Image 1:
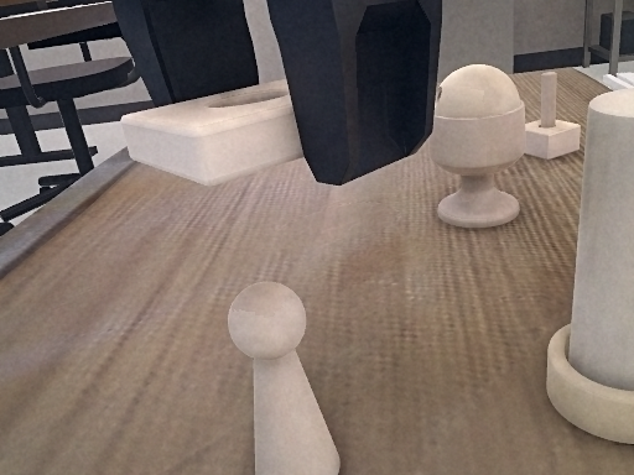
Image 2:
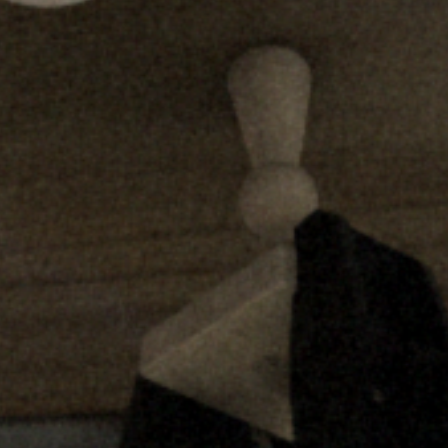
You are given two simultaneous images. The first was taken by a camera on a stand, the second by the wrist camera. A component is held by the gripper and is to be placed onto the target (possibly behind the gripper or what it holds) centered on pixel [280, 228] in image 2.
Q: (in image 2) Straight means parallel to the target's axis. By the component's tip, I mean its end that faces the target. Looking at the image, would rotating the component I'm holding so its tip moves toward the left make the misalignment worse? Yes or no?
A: No
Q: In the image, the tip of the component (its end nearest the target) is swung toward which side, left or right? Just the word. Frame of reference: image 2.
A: right
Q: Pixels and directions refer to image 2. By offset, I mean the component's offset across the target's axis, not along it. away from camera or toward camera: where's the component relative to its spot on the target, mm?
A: toward camera, 6.6 mm
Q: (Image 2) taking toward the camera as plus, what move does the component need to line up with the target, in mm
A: -6.6 mm
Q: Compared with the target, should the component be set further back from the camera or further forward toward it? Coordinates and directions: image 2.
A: Further back
